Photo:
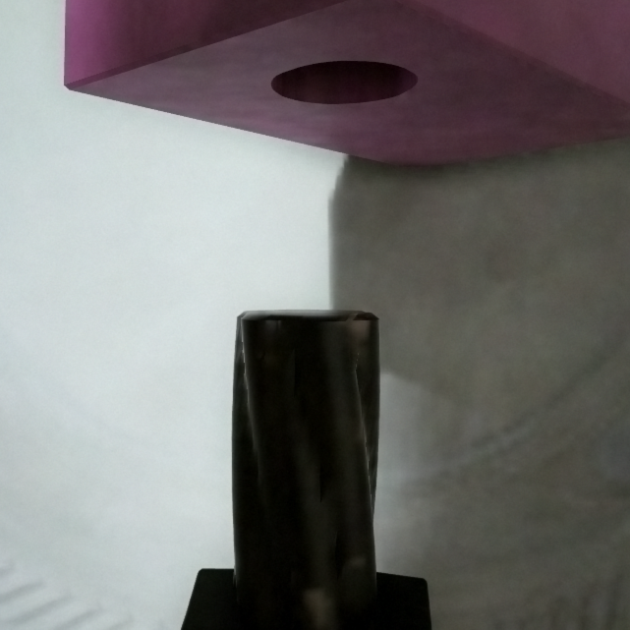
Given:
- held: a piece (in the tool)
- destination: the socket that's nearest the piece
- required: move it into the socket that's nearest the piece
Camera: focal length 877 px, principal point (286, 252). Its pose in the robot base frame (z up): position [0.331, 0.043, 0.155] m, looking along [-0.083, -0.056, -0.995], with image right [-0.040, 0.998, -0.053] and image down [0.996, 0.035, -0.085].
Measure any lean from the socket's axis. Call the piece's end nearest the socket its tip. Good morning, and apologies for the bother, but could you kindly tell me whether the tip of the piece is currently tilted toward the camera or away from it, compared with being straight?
Toward
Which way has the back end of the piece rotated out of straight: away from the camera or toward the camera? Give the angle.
Away from the camera, 3°
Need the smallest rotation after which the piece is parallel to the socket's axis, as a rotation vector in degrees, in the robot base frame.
[0, -3, 0]
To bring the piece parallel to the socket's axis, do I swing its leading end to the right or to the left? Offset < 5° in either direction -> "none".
none
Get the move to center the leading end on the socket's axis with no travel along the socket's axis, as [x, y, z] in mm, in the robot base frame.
[-0.2, 4.1, -6.4]
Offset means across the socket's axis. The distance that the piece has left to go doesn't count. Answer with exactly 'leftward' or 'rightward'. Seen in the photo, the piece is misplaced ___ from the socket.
leftward
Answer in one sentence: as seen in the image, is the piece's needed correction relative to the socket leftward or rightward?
Its needed correction is rightward.
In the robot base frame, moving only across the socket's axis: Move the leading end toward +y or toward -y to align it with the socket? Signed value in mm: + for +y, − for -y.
4.1
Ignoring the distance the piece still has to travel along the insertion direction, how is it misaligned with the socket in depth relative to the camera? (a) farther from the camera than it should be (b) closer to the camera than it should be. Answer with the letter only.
b
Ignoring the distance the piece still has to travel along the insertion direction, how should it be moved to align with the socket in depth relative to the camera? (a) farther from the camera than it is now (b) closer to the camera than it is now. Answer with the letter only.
a
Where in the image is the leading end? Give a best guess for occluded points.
(306, 311)
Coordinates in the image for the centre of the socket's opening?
(343, 84)
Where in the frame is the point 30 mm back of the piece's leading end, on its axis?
(305, 604)
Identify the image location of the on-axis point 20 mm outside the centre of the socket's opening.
(344, 260)
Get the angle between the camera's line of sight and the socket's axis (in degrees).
74°
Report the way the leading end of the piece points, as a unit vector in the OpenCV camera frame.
[0.00, -1.00, 0.03]
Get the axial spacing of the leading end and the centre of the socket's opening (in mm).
25.8 mm
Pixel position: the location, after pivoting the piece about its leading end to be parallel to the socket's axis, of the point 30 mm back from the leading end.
(307, 610)
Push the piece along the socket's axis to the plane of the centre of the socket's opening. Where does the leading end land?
(305, 68)
